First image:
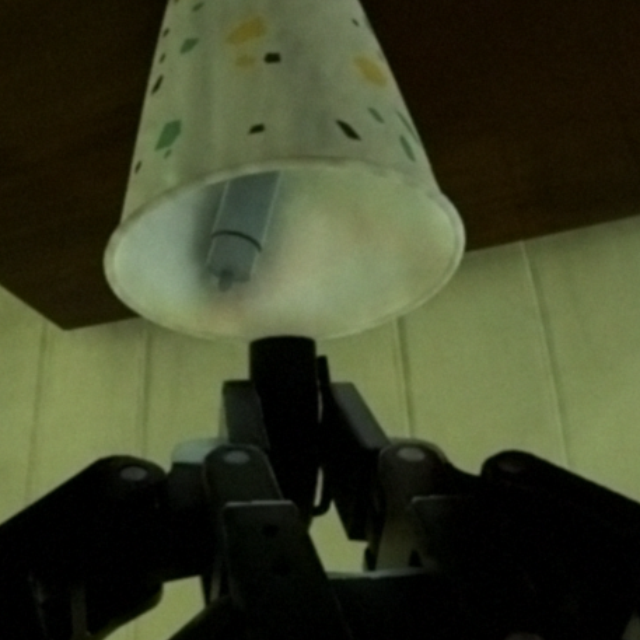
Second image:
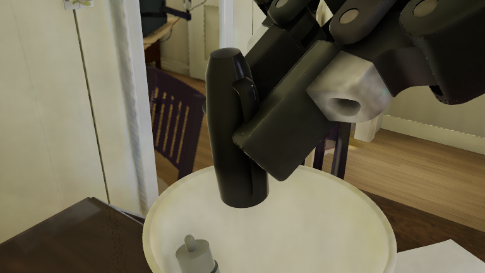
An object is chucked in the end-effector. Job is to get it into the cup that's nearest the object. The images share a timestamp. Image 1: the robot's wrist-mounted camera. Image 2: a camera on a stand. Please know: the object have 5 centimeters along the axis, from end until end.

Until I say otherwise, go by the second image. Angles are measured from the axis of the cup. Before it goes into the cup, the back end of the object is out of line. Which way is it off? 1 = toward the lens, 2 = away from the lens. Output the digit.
1

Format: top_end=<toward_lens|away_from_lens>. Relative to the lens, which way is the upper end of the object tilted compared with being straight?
top_end=toward_lens

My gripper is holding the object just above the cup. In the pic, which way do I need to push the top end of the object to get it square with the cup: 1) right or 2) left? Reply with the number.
1

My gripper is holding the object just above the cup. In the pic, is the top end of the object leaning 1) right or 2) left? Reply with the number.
2

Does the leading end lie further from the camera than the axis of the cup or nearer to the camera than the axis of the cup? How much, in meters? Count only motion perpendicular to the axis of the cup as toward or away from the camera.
nearer, 0.005 m

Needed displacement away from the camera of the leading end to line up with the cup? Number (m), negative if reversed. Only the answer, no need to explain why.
0.005
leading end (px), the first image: (282, 344)
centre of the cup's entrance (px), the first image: (284, 272)
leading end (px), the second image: (244, 191)
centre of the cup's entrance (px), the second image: (266, 219)
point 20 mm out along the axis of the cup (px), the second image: (268, 172)
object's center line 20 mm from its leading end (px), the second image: (237, 141)
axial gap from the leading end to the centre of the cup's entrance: 0.015 m
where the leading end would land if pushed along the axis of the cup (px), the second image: (244, 227)
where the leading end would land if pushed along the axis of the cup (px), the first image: (279, 290)
